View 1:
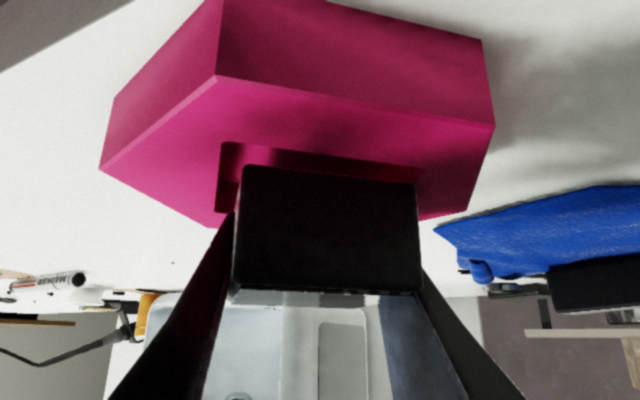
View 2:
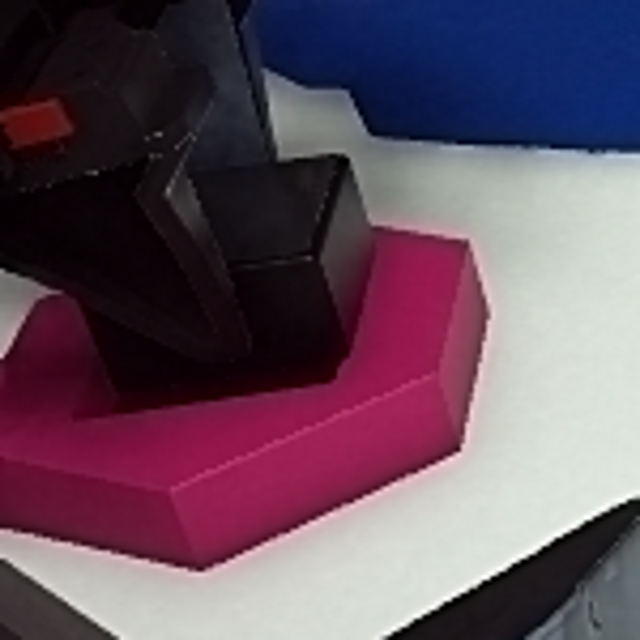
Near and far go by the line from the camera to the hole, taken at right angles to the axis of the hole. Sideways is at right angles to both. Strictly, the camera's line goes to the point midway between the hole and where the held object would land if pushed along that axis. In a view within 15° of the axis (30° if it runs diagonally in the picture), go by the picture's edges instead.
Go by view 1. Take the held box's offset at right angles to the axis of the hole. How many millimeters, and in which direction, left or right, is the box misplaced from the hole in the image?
2.3 mm, right
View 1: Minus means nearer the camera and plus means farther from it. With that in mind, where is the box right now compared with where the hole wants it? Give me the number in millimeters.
+5.5 mm
